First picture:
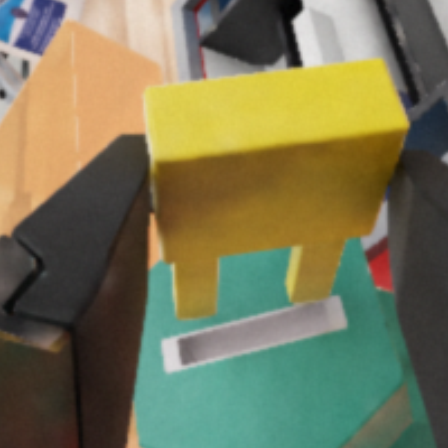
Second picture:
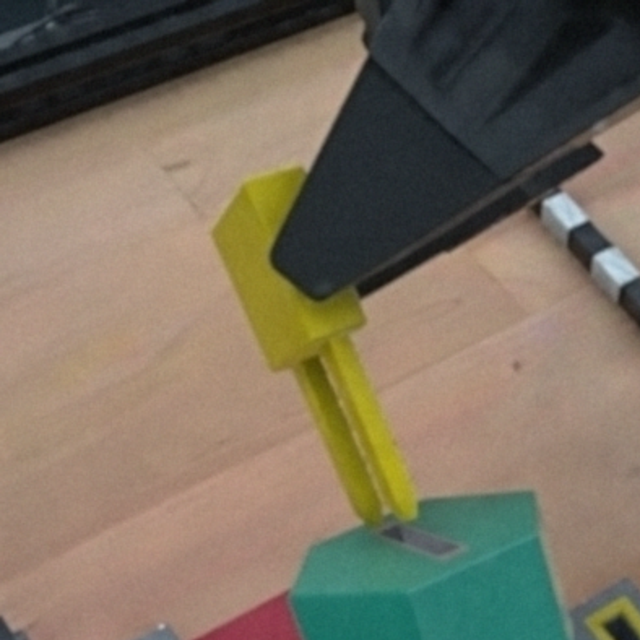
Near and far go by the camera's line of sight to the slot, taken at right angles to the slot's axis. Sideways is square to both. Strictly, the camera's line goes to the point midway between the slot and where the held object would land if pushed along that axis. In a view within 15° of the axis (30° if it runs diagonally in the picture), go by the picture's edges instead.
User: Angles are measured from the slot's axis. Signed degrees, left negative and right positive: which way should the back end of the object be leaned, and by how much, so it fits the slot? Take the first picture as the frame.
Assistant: -13°
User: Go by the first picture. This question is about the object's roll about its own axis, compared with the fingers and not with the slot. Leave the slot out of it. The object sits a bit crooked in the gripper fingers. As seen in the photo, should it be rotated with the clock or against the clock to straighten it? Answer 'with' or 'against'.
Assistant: with
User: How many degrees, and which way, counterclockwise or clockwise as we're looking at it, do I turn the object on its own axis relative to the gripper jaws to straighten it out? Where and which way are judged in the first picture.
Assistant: 10 degrees clockwise
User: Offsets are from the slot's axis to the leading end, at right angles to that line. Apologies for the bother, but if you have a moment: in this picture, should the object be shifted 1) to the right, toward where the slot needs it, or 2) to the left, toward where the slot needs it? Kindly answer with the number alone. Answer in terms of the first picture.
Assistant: 2
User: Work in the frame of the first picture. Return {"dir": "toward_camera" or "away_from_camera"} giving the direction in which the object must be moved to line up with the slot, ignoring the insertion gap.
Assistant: {"dir": "toward_camera"}
